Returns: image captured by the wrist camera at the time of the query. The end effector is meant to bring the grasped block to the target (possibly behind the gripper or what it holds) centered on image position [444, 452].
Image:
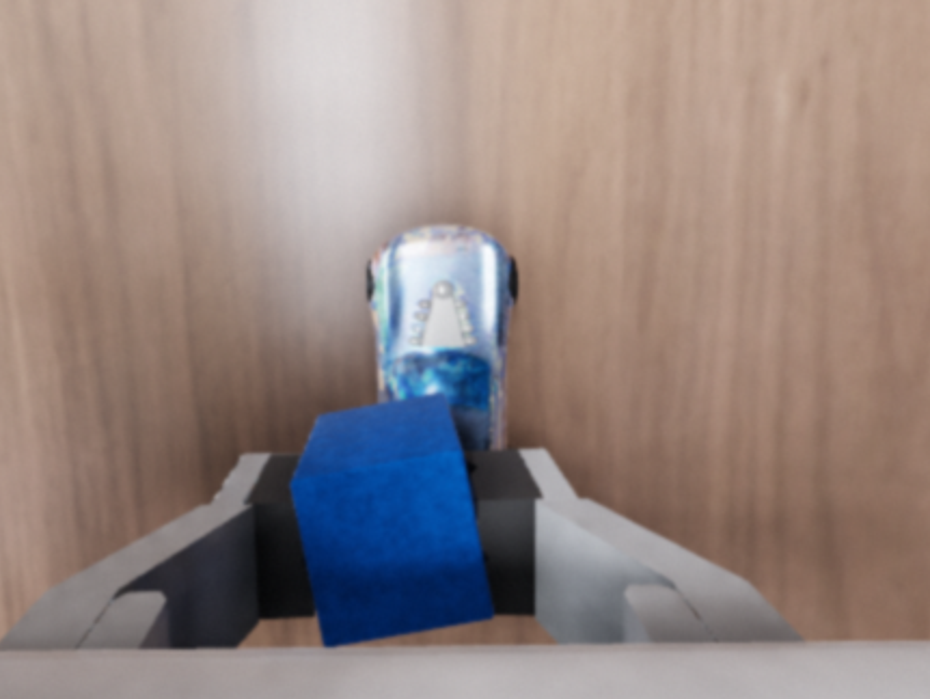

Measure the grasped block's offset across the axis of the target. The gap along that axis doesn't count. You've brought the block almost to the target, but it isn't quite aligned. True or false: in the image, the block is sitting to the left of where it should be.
True

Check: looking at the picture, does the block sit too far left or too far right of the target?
Too far left

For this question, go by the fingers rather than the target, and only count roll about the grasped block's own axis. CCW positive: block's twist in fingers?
+10°

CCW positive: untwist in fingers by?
-10°

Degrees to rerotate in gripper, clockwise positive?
+10°

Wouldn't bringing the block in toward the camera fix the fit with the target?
No

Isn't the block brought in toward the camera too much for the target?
Yes

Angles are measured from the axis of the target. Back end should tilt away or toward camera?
away

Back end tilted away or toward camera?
toward

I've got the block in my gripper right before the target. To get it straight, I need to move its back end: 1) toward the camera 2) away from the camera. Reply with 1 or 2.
2

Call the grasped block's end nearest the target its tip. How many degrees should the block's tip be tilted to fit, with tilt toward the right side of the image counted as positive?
3°

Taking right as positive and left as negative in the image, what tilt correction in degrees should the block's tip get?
3°

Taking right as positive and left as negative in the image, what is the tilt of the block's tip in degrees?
-3°
